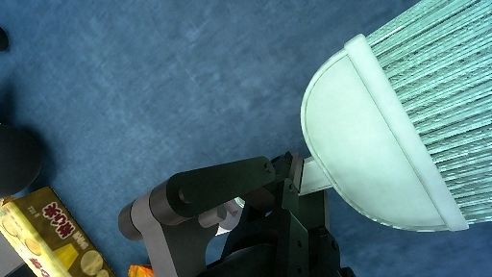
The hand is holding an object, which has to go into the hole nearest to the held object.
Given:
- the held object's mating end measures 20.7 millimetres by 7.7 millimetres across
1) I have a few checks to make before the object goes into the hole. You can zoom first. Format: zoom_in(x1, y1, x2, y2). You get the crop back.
zoom_in(180, 170, 280, 270)
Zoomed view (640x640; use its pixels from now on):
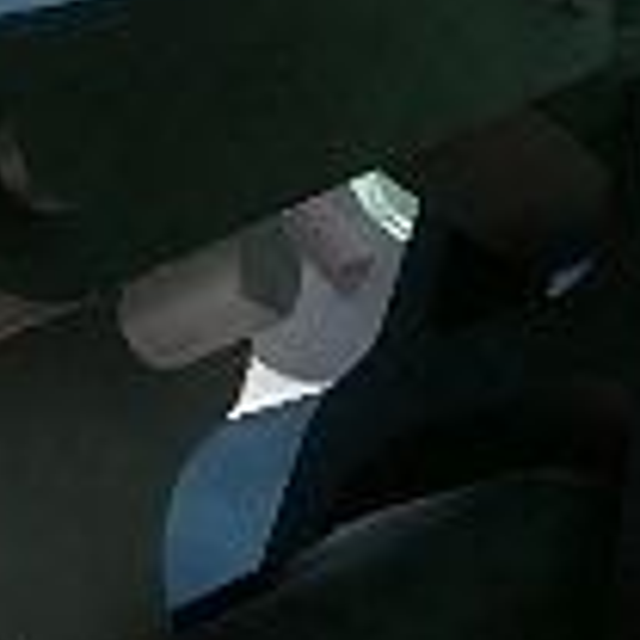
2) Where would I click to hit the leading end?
(375, 192)
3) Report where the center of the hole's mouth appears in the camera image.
(310, 222)
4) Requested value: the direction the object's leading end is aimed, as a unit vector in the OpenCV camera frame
[-0.73, 0.40, 0.55]
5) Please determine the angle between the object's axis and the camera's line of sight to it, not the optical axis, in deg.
48
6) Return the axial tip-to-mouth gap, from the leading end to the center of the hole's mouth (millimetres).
15
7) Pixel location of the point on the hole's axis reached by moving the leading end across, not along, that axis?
(377, 193)
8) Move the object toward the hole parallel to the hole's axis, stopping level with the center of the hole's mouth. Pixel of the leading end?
(308, 221)
